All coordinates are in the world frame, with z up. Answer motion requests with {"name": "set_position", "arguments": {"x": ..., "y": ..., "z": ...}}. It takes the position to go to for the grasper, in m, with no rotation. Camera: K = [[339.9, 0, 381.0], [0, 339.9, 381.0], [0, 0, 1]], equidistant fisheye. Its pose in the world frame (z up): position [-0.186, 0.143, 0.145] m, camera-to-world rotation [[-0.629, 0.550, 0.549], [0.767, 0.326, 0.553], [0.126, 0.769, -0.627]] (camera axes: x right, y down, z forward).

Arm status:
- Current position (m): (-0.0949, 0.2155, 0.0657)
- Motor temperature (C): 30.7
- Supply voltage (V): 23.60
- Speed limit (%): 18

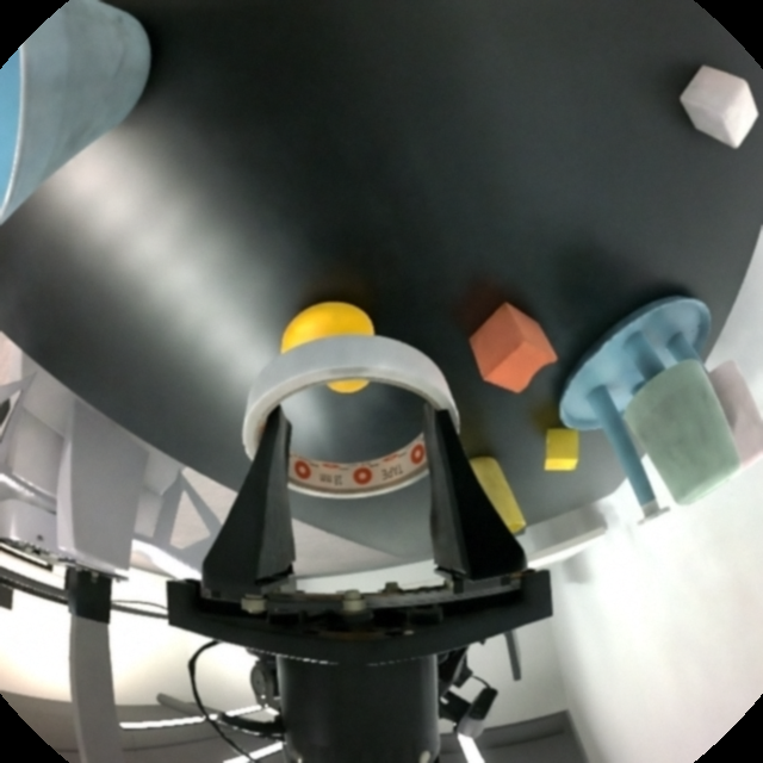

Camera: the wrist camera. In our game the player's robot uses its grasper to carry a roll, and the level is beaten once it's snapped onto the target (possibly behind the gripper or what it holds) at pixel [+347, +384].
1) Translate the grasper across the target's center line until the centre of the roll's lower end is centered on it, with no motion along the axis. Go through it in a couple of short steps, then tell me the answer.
Now at (-0.0949, 0.2155, 0.0657)
Move by (0.0002, 0.0004, 0.0000)
x: -0.0949 + 0.0002 = -0.0947
y: 0.2155 + 0.0004 = 0.2159
z: 0.0657 + 0.0000 = 0.0657
Answer: {"name": "set_position", "arguments": {"x": -0.0947, "y": 0.2159, "z": 0.0657}}
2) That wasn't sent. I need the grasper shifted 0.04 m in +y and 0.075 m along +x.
{"name": "set_position", "arguments": {"x": -0.0199, "y": 0.2555, "z": 0.0657}}
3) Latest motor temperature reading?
30.7 C
